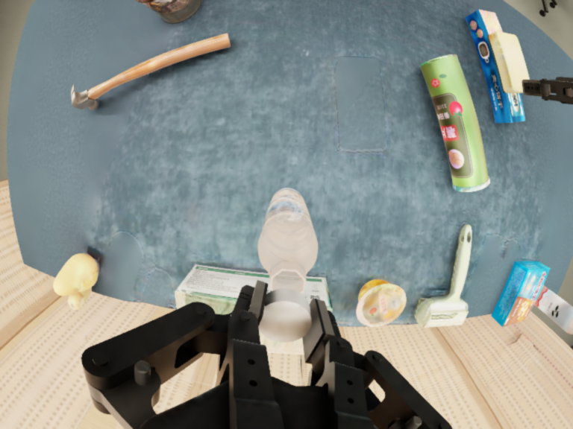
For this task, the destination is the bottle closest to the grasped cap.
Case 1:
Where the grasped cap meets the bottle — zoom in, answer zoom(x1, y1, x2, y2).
zoom(230, 230, 340, 340)
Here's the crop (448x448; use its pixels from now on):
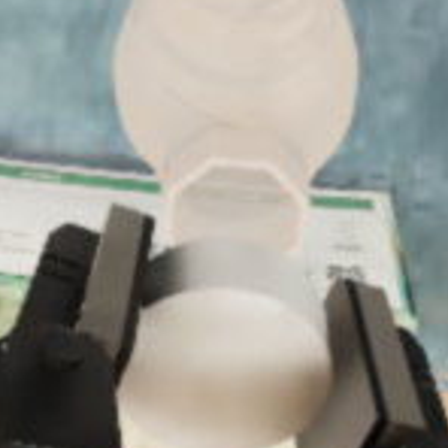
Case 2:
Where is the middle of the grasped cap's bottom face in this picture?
x=222, y=323
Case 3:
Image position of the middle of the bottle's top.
x=235, y=221
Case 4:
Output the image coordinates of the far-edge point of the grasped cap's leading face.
x=221, y=400
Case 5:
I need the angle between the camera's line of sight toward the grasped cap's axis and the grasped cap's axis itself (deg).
36.1°
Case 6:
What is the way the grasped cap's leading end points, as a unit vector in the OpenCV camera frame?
[0.01, -0.24, 0.97]
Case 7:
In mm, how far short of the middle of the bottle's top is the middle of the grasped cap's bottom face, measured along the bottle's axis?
21 mm
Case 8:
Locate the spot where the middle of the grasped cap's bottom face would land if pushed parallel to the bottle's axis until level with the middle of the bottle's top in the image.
x=224, y=247
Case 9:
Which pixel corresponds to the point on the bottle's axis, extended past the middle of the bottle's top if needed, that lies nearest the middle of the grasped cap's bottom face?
x=234, y=296
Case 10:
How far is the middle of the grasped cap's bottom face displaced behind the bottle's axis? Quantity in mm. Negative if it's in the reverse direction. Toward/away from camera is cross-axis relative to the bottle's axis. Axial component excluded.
5
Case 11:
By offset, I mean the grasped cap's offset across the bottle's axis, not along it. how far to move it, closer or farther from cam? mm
closer, 5 mm
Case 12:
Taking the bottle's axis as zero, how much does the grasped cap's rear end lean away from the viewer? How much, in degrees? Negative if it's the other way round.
-1.7
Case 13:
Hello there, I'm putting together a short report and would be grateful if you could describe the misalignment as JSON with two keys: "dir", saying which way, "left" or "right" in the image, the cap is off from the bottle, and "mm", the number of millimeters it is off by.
{"dir": "left", "mm": 2}
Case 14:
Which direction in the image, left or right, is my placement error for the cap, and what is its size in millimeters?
Left, 2 mm
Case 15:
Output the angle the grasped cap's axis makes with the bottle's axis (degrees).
1.7°
